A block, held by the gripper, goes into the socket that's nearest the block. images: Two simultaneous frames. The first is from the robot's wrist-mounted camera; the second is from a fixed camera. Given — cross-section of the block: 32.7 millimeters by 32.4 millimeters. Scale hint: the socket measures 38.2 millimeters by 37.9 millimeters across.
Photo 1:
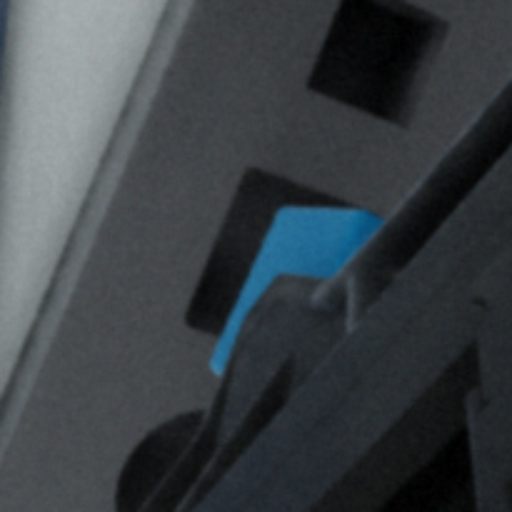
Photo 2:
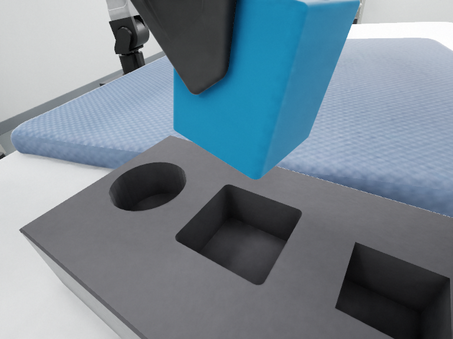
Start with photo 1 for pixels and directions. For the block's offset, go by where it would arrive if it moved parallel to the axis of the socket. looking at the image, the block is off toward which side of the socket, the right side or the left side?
the left side
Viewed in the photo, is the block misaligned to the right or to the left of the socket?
Left
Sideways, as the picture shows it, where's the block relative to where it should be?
Too far left
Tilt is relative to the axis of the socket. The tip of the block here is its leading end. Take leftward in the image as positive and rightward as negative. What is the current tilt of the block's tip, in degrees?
3°
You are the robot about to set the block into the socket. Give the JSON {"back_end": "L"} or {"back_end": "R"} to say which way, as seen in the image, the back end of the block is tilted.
{"back_end": "R"}
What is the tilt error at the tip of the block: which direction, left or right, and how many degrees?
Left, 3°
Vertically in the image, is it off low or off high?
High
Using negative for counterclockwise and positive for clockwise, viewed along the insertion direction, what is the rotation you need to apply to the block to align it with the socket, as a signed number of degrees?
-6°
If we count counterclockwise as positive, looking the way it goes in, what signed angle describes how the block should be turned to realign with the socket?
6°
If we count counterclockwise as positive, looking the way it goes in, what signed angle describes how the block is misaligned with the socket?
-6°
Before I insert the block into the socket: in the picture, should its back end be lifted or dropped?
Dropped
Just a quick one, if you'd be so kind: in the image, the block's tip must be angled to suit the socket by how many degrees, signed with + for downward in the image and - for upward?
-12°
